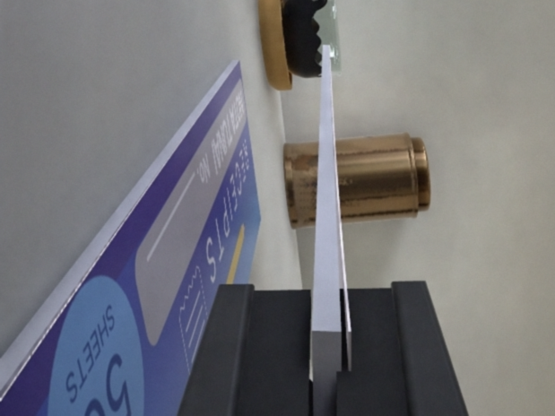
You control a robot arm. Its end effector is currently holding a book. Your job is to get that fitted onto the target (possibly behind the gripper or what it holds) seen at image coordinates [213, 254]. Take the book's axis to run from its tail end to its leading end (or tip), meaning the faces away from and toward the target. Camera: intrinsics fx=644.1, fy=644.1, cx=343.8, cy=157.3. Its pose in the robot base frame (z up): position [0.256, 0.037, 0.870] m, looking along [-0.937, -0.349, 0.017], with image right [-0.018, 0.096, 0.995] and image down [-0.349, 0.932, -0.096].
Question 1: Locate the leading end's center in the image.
(322, 227)
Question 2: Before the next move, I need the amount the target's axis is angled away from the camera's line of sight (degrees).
78.9°
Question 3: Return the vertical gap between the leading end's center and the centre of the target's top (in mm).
38.9 mm
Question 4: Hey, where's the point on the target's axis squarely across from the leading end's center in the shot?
(324, 243)
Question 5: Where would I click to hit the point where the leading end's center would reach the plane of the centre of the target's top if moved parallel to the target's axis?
(209, 238)
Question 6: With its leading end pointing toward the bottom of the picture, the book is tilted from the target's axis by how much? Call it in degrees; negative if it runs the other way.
-4.8
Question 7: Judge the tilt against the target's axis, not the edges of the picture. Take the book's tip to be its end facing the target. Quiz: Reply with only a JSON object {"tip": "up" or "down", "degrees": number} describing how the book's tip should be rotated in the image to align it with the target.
{"tip": "down", "degrees": 4.8}
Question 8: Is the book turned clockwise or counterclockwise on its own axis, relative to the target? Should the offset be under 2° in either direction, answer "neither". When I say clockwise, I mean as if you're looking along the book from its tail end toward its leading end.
neither
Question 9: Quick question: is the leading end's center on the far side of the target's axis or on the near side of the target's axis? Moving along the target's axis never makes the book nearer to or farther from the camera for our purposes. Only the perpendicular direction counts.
Near side
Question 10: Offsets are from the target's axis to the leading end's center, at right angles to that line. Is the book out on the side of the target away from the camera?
No
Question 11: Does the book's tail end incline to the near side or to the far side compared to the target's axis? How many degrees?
Far side, 1.1°
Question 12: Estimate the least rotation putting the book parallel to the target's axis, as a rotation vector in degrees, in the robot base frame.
[4, 2, 0]
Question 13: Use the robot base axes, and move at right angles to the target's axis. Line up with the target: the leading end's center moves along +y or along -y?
+y
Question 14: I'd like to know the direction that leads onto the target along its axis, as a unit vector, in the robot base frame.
[0.00, 0.00, -1.00]
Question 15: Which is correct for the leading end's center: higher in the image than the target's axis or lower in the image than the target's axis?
Higher
